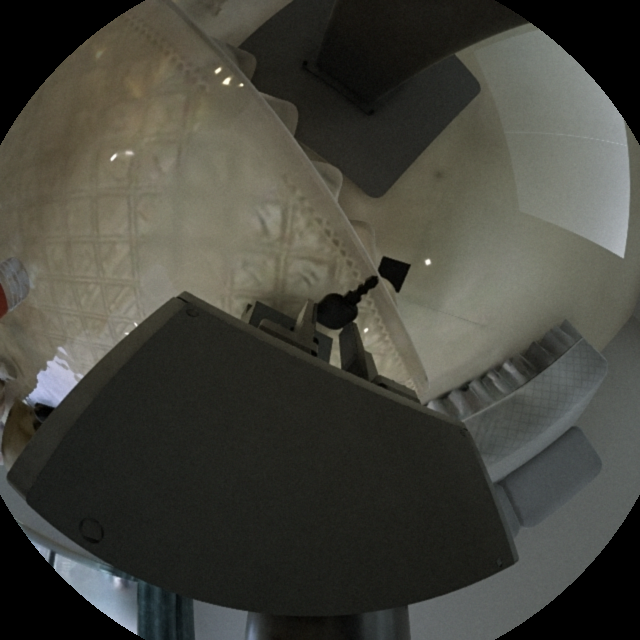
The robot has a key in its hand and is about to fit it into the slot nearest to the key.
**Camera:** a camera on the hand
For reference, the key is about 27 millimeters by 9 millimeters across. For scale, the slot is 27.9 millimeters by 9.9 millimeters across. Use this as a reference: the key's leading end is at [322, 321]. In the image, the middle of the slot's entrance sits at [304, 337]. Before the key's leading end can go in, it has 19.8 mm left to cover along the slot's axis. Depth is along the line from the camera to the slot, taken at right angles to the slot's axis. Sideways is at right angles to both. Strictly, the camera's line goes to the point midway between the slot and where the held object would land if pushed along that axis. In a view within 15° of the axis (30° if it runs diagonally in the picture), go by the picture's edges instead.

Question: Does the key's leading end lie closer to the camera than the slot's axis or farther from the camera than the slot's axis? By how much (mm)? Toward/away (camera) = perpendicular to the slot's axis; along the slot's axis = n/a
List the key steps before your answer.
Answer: Leading end at [322, 321], slot at [304, 337]
Gap along the axis ≈ 19.8 mm
Pushed straight in, it lands at [309, 330]
Its miss has a component of 7.4 px farther from the camera
Scale that way ≈ 0.96 px/mm
Offset = 7.4 / 0.96 = 7.7 mm
Answer: 7.7 mm farther

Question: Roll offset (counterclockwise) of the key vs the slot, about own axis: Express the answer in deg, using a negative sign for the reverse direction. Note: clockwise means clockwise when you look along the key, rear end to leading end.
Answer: -7

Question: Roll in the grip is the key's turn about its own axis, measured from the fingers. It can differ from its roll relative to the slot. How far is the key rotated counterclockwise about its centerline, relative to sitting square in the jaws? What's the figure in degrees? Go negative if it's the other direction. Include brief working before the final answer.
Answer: Across its leading end, its midline runs from [313, 316] to [332, 327]
Square in the fingers, that would run from [312, 316] to [332, 327]
So it's rolled about 1° clockwise
Answer: -1

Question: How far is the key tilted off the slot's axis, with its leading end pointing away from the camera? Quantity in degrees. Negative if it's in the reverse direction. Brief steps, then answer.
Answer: Leading end at [322, 321]
50 mm back along its center line: [359, 292]
If it were straight, that would be at [367, 292]
The difference has a component of 5.7 px closer to the camera
At about 0.93 px/mm, that's 5.7 / 0.93 = 6.1 mm
Its rear end leans asin(6.1 / 50) = 7° that way, so its leading end points farther from the camera
Answer: 7
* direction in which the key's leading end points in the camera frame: [-0.45, 0.37, 0.81]
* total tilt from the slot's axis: 8°
